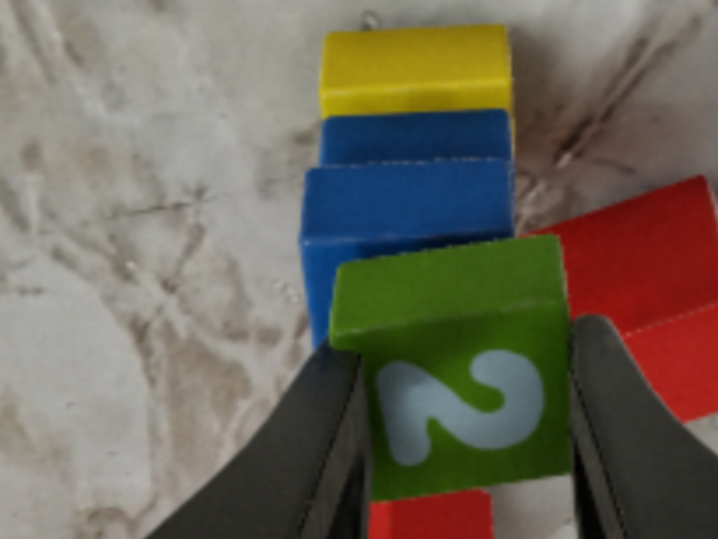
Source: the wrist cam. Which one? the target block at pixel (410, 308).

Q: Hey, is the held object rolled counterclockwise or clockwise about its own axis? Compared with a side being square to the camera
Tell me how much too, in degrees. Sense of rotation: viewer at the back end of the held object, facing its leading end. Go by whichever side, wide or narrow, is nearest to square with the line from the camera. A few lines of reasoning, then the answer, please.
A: Across its leading end, its midline runs from (354, 346) to (570, 315)
Square to the camera, that would run from (353, 334) to (571, 327)
So it's rolled about 8° counterclockwise
Final answer: counterclockwise, 8 degrees
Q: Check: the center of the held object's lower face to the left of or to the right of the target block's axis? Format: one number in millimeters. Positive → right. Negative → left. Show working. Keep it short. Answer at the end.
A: Leading end at (463, 331), target block at (410, 308)
Gap along the axis ≈ 4.8 mm
Pushed straight on, it lands at (462, 302)
Its miss has a component of 51.4 px right
Scale that way ≈ 7.45 px/mm
Offset = 51.4 / 7.45 = 6.9 mm
Final answer: 6.9
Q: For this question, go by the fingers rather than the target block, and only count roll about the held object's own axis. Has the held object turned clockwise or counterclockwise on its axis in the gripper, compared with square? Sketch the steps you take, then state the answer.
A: Across its leading end, its midline runs from (354, 346) to (570, 315)
Square in the fingers, that would run from (353, 338) to (571, 324)
So it's rolled about 6° counterclockwise
Final answer: counterclockwise
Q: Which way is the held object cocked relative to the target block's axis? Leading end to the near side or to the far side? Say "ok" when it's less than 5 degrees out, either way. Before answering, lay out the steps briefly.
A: Leading end at (463, 331)
10 mm back along its center line: (463, 384)
If it were straight, that would be at (465, 395)
The difference has a component of 9.4 px to the near side
At about 5.01 px/mm, that's 9.4 / 5.01 = 1.9 mm
Its back end leans asin(1.9 / 10) = 11° that way, so its leading end points to the far side
Final answer: far side
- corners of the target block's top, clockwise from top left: (294, 243), (513, 228), (516, 366), (315, 382)
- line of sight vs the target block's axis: 50 degrees
